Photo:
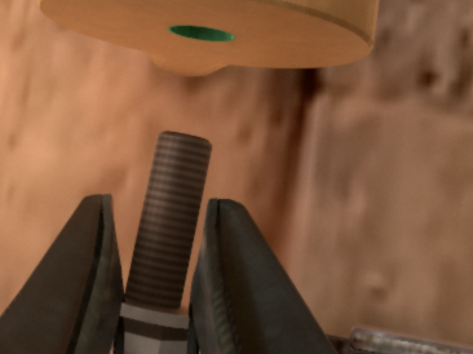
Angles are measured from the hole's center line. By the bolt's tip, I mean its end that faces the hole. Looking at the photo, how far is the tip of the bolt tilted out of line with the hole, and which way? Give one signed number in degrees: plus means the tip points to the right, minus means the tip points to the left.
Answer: 3.1°
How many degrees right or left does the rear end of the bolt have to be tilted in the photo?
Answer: 3.1° right.
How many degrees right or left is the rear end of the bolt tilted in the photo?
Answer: 3.1° left.
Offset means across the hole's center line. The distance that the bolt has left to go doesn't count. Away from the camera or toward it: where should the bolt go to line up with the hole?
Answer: Away from it
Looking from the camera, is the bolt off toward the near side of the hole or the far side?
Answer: Near side
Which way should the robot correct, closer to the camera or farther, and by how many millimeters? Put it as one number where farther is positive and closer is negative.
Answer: +1.9 mm
